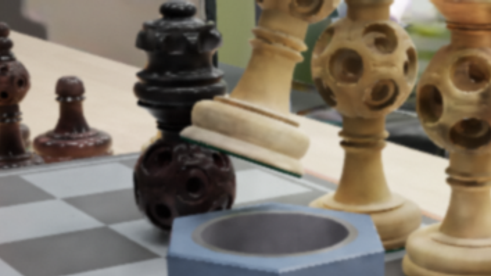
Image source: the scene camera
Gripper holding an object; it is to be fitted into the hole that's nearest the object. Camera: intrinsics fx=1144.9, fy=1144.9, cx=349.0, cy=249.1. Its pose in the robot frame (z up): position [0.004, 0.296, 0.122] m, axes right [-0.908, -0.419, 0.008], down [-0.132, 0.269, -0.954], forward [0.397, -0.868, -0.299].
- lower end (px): [240, 159]
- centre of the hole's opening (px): [274, 232]
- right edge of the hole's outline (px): [348, 231]
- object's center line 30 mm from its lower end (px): [282, 28]
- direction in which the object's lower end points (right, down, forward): [-0.31, 0.95, 0.04]
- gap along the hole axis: 12.2 mm
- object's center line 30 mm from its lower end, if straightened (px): [237, 21]
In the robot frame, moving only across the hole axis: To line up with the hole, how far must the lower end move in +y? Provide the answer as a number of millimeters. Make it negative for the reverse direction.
10.5
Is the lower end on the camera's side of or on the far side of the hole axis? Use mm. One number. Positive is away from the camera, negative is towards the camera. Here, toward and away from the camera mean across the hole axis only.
16.0
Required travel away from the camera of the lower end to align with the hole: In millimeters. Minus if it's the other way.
-16.0
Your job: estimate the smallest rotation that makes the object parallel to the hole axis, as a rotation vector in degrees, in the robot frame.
[-20, 10, 0]
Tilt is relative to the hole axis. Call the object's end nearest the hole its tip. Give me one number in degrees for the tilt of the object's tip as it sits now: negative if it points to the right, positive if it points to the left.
+19°
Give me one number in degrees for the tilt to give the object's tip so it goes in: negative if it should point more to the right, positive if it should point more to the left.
-19°
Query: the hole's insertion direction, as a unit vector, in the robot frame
[0.00, 0.00, -1.00]
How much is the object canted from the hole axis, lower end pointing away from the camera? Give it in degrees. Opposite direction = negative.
-13
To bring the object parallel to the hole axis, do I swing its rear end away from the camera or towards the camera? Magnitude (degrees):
towards, 13°
